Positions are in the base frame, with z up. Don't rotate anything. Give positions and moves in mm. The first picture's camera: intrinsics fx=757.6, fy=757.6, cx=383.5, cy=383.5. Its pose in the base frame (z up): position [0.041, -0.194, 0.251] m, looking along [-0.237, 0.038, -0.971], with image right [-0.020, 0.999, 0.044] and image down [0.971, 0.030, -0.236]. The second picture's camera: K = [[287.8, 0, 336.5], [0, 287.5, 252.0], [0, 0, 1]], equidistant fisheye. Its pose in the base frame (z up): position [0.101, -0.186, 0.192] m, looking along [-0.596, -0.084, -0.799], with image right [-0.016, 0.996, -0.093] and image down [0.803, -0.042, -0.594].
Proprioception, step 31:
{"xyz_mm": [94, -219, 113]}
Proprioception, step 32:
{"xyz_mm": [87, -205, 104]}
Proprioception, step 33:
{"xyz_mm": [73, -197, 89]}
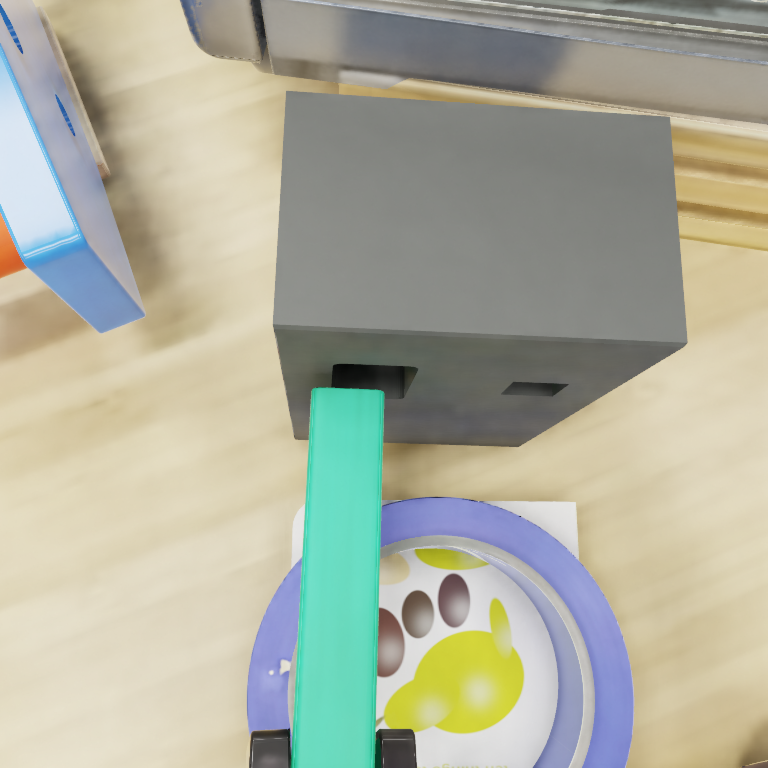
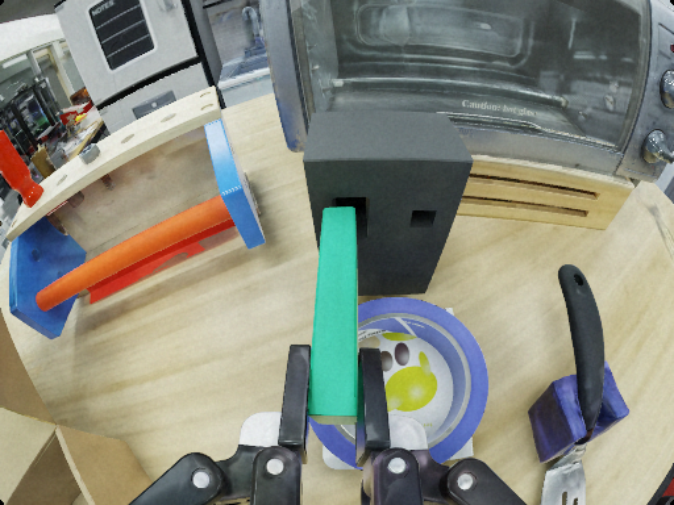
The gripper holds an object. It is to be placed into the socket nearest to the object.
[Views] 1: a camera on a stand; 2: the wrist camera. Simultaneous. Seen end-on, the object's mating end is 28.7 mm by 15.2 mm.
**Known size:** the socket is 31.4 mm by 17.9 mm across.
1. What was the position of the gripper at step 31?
[94, -219, 113]
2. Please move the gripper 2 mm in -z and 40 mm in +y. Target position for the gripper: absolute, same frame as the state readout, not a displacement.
[73, -157, 87]
